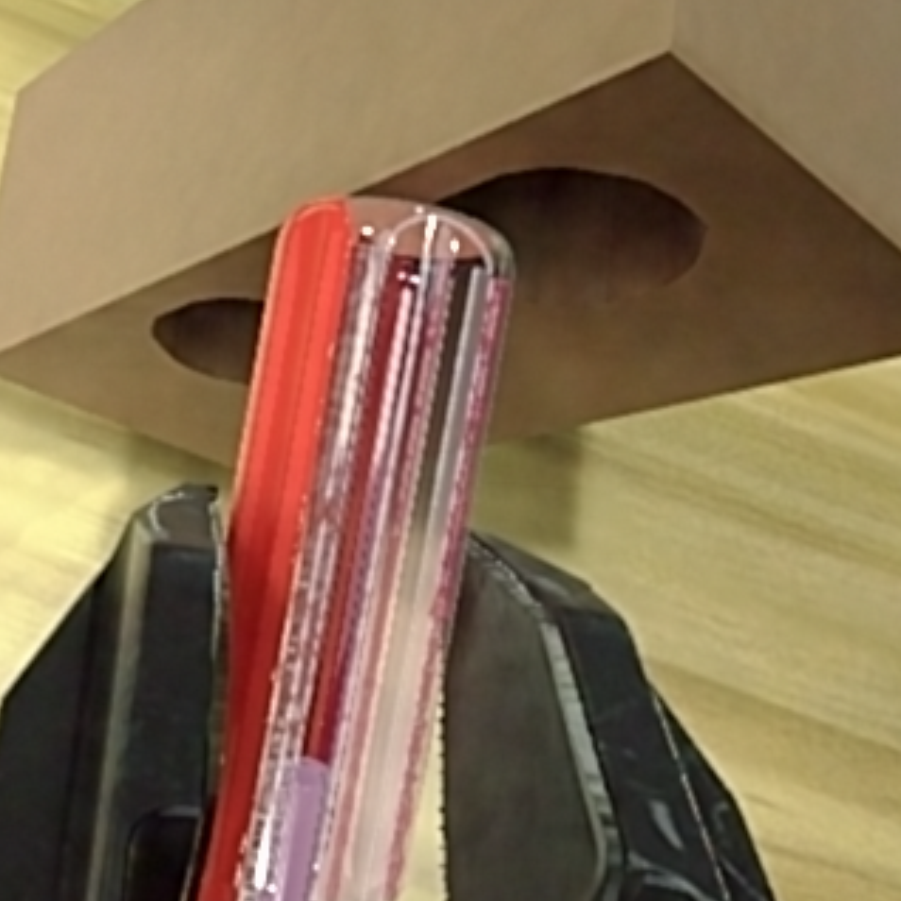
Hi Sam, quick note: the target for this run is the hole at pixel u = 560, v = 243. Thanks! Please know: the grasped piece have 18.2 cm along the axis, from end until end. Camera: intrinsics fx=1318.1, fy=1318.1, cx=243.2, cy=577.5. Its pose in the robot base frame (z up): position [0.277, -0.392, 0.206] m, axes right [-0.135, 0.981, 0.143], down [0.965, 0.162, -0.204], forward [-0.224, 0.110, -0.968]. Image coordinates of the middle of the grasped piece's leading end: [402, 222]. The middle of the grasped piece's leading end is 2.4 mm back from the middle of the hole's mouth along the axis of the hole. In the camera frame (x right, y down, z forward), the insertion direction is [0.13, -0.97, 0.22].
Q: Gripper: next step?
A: Tilt the grasped piece's back end 4.1° to the right and 14.1° nearer to the camera, pivoting on its leading end. Move the grasped piece 14.8 mm to the right and 6.6 mm further from the camera. Then push it straight in.
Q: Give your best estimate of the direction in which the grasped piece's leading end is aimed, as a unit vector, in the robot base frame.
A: [-0.97, 0.00, 0.25]
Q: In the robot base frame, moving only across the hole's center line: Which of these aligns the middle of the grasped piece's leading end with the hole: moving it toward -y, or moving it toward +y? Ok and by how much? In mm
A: +y, 16.0 mm
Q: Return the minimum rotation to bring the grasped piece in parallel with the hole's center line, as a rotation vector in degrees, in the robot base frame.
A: [0, -15, 0]
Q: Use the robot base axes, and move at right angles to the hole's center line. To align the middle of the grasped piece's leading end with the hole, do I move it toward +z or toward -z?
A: -z
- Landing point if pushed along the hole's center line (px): [405, 199]
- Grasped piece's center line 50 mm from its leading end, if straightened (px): [338, 760]
